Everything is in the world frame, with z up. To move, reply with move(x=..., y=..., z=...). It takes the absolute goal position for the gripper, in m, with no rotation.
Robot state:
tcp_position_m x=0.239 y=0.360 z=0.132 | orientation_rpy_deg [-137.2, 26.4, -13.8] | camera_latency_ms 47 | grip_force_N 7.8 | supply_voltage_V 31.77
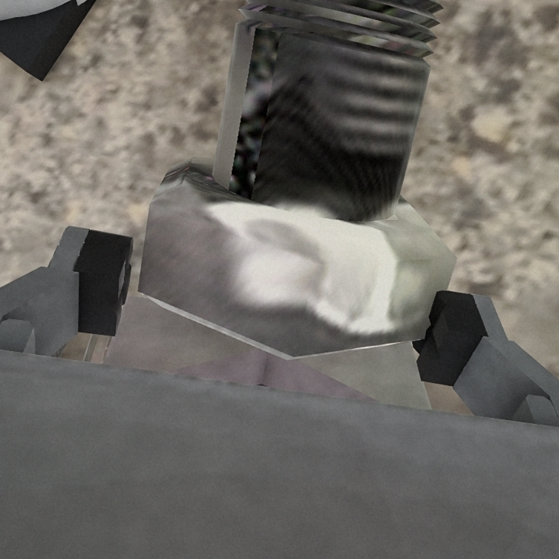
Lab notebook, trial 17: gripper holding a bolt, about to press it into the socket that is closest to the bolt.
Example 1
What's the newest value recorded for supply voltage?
31.77 V
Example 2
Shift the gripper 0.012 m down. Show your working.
Now at x=0.239 y=0.360 z=0.132
Move by x=0.000 y=0.000 z=-0.012
x: 0.239 + 0.000 = 0.239
y: 0.360 + 0.000 = 0.360
z: 0.132 - 0.012 = 0.120
Answer: move(x=0.239, y=0.360, z=0.120)
